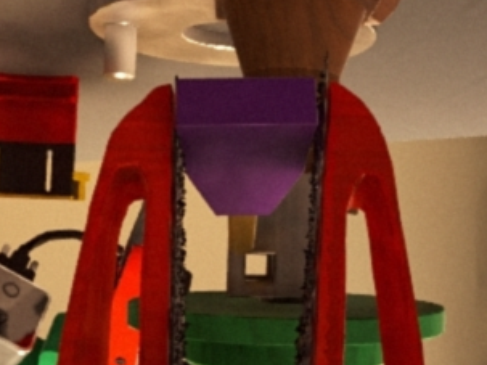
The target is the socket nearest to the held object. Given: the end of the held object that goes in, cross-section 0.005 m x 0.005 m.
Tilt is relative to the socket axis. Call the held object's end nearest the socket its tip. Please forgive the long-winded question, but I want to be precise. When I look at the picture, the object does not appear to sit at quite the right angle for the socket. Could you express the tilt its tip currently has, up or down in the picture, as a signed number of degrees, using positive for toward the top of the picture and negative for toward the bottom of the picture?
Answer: -14°

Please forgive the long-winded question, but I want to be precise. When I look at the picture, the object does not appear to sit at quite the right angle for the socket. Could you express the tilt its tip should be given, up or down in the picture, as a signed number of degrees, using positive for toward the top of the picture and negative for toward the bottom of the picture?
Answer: +14°

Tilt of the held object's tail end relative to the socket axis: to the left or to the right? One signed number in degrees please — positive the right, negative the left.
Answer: 0

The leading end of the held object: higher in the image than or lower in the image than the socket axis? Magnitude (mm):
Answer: higher, 5.0 mm

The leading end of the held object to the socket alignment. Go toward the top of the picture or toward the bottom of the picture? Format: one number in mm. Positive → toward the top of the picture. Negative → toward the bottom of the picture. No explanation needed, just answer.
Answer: -5.0

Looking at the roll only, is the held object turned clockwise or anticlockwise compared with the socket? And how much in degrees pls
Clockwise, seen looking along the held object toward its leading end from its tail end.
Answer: anticlockwise, 3 degrees

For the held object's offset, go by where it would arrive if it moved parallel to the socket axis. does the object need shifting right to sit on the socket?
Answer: yes

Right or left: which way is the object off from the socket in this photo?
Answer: It's off to the left.

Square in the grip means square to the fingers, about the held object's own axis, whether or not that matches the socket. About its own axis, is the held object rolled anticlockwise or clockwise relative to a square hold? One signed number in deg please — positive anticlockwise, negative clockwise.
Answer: 2

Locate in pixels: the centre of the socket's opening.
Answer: (259, 268)

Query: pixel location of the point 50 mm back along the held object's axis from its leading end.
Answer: (243, 167)

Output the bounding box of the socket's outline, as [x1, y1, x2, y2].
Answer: [244, 253, 274, 283]

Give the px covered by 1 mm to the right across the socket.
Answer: 4.9

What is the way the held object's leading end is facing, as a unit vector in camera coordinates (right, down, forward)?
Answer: [-0.05, 0.28, 0.96]

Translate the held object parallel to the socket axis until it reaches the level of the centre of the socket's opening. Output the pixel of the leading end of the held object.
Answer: (240, 244)

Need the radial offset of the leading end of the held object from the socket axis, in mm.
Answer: 6.2 mm
